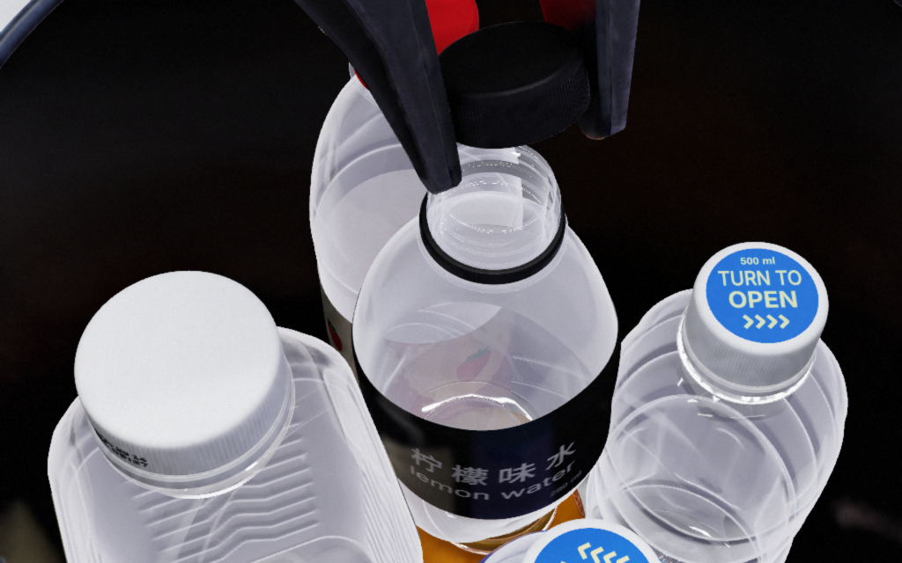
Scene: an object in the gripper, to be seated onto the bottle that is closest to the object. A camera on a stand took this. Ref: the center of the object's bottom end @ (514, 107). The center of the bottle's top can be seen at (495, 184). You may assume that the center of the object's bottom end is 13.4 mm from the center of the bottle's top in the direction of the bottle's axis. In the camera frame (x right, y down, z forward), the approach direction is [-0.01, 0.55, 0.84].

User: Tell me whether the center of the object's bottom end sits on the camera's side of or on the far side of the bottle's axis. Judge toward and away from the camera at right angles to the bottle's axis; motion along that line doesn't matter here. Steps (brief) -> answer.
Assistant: Lower end at (514, 107), bottle at (495, 184)
Gap along the axis ≈ 13.4 mm
Pushed straight on, it lands at (510, 150)
Its miss has a component of 34.3 px away from the camera
Scale that way ≈ 3.83 px/mm
Offset = 34.3 / 3.83 = 9.0 mm
Final answer: far side
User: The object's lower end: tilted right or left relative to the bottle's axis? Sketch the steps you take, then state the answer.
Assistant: Lower end at (514, 107)
10 mm back along its center line: (505, 62)
If it were straight, that would be at (517, 72)
The difference has a component of 12.8 px left
At about 5.24 px/mm, that's 12.8 / 5.24 = 2.4 mm
Its back end leans asin(2.4 / 10) = 14° that way, so its lower end points right
Final answer: right
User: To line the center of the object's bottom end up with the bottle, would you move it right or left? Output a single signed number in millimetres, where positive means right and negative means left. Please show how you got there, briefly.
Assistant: Lower end at (514, 107), bottle at (495, 184)
Gap along the axis ≈ 13.4 mm
Pushed straight on, it lands at (510, 150)
Its miss has a component of 12.9 px right
Scale that way ≈ 4.91 px/mm
Offset = 12.9 / 4.91 = 2.6 mm
Final answer: -2.6
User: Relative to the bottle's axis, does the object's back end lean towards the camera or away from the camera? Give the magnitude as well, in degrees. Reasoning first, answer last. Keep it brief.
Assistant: Lower end at (514, 107)
10 mm back along its center line: (505, 62)
If it were straight, that would be at (517, 72)
The difference has a component of 11.6 px away from the camera
At about 3.86 px/mm, that's 11.6 / 3.86 = 3.0 mm
Its back end leans asin(3.0 / 10) = 17° that way, so its lower end points towards the camera
Final answer: away, 17 degrees
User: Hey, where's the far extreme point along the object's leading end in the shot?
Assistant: (522, 69)
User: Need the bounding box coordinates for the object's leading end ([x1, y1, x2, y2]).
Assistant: [439, 68, 590, 149]
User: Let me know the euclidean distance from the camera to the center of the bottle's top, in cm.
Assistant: 24.5 cm
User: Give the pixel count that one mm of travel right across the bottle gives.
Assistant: 5.0
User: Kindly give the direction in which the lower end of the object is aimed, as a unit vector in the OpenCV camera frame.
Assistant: [0.21, 0.78, 0.60]
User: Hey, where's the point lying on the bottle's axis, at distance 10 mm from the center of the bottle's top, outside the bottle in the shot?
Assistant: (497, 152)
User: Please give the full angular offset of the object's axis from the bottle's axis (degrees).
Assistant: 23 degrees
